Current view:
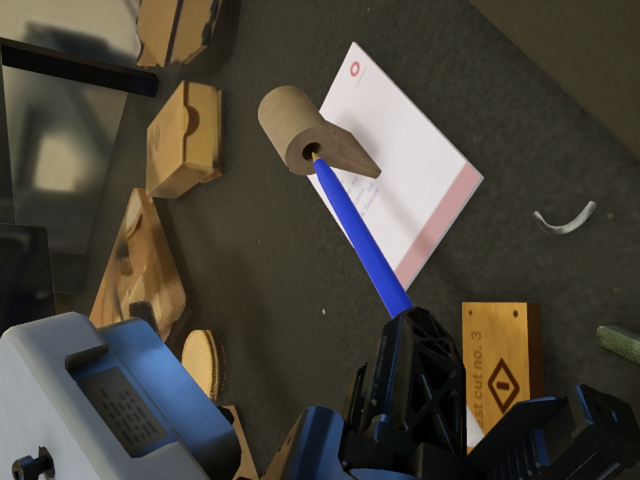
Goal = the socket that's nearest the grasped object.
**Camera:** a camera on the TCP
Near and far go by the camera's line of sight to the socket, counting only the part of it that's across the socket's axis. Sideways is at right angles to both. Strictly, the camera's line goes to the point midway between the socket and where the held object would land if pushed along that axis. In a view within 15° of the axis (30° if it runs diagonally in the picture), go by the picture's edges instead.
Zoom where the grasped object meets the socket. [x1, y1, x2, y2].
[250, 130, 350, 230]
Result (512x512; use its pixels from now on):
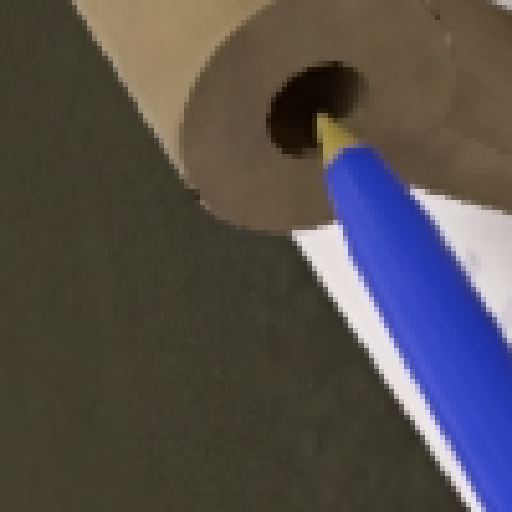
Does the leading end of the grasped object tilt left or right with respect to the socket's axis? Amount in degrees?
right, 3°
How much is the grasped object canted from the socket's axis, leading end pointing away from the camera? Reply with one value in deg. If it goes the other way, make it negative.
5
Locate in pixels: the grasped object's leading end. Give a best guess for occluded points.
(321, 117)
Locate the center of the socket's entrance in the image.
(319, 110)
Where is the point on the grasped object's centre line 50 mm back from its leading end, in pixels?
(492, 422)
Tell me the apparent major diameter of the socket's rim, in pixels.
112 px
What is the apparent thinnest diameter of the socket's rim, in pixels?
85 px
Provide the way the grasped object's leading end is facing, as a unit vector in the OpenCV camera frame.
[-0.30, -0.63, 0.72]
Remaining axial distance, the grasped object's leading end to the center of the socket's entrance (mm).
0.8 mm
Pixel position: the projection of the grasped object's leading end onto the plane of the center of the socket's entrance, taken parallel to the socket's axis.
(318, 113)
